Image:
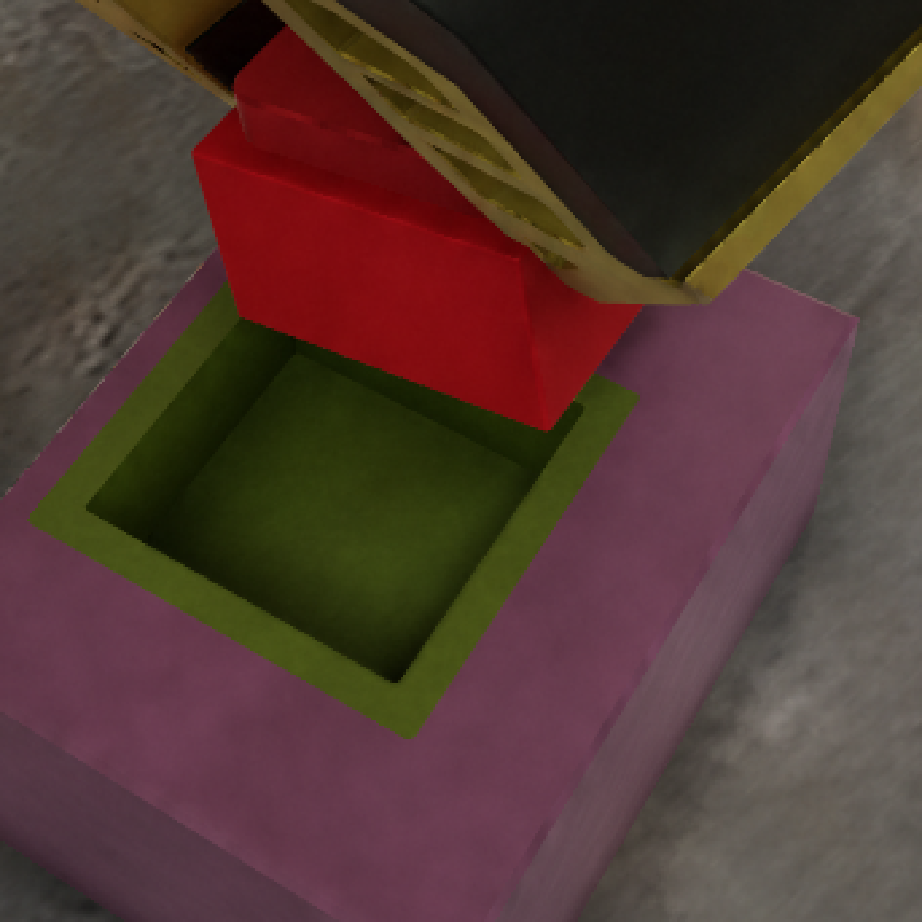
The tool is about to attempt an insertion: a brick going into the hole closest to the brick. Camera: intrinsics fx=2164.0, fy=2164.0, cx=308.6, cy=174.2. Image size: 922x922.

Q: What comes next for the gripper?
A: Tilt the brick's tail end 8.0 degrees right and 8.3 degrees closer to the camera, pivoting on its bottom. Shift the brick 13.3 mm left and 11.9 mm closer to the camera. Then slide it straight in.
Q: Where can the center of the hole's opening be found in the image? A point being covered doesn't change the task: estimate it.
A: (337, 457)
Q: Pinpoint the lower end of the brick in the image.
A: (484, 252)
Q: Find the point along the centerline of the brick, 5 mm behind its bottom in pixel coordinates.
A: (476, 210)
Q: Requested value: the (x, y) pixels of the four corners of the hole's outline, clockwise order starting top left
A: (287, 261), (586, 406), (396, 685), (83, 508)
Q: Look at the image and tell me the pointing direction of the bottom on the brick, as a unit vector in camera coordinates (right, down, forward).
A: [0.19, 0.75, 0.64]
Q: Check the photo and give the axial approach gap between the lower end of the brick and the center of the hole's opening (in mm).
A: 13.6 mm
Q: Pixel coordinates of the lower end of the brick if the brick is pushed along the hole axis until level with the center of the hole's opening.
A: (483, 345)
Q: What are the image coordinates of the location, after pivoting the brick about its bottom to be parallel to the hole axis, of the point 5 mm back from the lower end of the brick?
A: (485, 215)
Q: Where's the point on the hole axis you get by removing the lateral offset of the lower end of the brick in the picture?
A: (331, 366)
